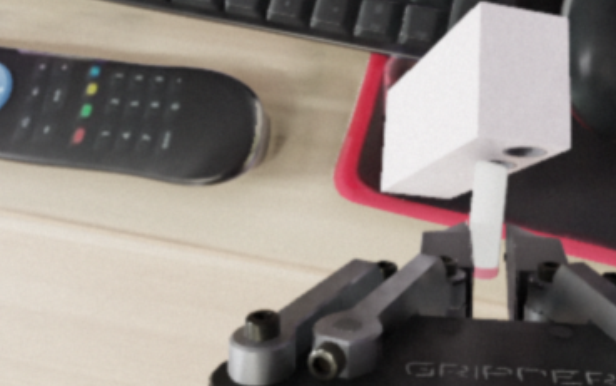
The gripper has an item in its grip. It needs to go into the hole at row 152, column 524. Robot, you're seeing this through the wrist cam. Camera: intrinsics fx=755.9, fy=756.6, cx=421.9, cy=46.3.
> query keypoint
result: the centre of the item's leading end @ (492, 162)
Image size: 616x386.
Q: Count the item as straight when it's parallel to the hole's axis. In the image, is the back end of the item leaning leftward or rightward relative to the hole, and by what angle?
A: Leftward, 5.3°
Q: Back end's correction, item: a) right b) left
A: a
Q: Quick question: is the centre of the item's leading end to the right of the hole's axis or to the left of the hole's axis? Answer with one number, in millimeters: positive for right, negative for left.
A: -10
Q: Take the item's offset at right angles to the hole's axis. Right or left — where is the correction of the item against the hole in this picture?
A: Right
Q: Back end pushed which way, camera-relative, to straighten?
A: Toward the camera.
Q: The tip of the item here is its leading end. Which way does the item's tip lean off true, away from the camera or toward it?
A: Toward
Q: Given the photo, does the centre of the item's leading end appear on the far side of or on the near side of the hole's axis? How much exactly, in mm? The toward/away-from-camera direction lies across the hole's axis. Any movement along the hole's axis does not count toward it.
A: far side, 6 mm
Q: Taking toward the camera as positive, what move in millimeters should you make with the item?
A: 6 mm
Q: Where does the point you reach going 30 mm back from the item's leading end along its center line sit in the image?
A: (481, 263)
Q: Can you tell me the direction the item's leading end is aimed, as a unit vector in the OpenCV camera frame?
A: [0.11, -0.99, 0.10]
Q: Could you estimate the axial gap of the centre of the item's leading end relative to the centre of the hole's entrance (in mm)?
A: 2 mm
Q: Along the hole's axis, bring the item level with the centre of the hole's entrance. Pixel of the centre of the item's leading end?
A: (492, 156)
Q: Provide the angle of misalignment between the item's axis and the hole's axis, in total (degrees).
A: 15.7°
